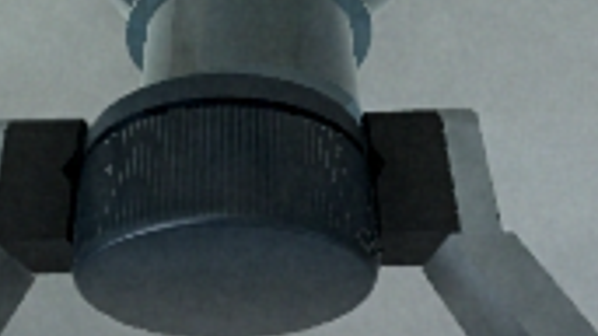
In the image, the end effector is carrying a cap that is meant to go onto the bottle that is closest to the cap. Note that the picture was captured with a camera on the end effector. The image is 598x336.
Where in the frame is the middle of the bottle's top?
[250, 132]

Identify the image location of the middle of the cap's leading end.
[226, 157]

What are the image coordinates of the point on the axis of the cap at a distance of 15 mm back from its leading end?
[225, 260]

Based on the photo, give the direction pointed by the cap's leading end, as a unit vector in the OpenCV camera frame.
[-0.01, -0.76, 0.65]

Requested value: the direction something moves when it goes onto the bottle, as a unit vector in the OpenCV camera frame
[-0.01, -0.77, 0.64]

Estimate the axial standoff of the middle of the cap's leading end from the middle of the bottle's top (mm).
4.4 mm

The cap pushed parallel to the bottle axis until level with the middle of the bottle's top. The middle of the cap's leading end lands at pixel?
[226, 130]

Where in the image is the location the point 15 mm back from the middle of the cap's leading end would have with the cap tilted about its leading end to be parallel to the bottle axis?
[225, 261]

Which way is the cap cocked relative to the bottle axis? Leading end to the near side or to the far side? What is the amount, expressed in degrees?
Far side, 1°

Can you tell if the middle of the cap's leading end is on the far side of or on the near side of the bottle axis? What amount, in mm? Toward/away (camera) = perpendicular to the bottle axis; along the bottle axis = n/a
Near side, 0.4 mm

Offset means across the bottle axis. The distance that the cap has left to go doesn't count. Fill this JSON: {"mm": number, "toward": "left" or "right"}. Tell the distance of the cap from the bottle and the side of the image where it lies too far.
{"mm": 3.5, "toward": "left"}
